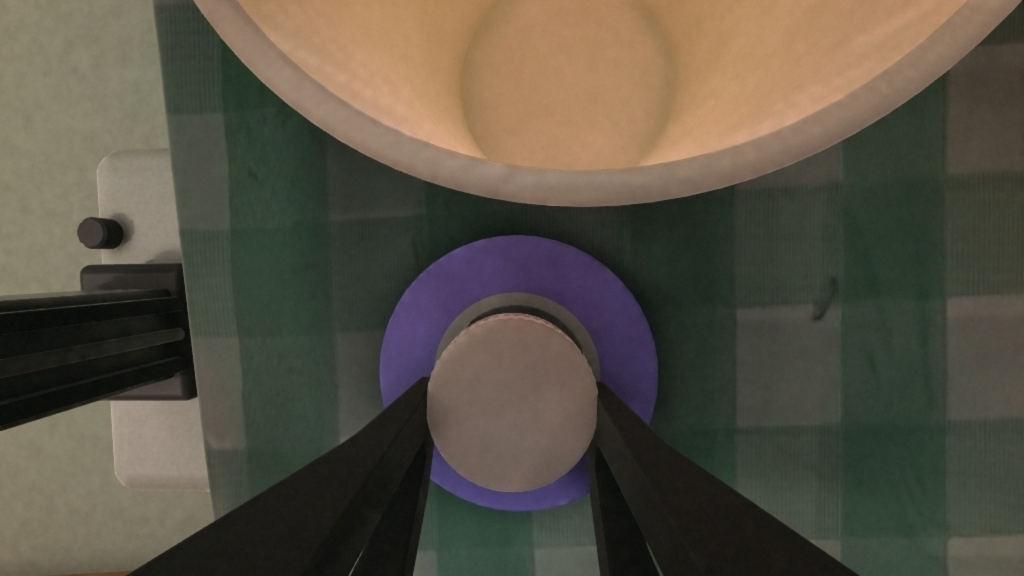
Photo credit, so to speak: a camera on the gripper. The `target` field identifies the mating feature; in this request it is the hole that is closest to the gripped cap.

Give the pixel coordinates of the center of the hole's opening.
(516, 375)
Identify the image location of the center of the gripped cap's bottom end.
(512, 391)
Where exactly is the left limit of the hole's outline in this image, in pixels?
(446, 374)
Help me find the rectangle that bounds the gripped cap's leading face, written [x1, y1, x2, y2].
[434, 313, 590, 469]
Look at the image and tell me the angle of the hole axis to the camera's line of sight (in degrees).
13.4°
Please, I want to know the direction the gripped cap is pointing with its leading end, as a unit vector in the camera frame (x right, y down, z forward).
[0.00, 0.02, 1.00]
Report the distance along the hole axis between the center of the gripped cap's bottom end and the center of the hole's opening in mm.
Hard to tell from nearly end-on: roughly 5 to 20 mm. A side view would settle it.
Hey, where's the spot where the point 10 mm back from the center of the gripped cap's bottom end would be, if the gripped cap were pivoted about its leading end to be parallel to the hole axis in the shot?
(509, 402)
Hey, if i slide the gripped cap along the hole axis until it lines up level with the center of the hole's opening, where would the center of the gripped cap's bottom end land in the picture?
(516, 376)
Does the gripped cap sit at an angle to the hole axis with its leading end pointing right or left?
left
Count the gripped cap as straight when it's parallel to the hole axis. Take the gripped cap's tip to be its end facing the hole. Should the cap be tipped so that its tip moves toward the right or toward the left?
Its tip should move toward the right.
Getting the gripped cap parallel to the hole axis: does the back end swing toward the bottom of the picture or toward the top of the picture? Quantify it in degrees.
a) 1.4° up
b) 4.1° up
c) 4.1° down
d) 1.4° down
c
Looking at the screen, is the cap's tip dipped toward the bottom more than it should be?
Yes
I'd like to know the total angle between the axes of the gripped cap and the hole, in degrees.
5.5°
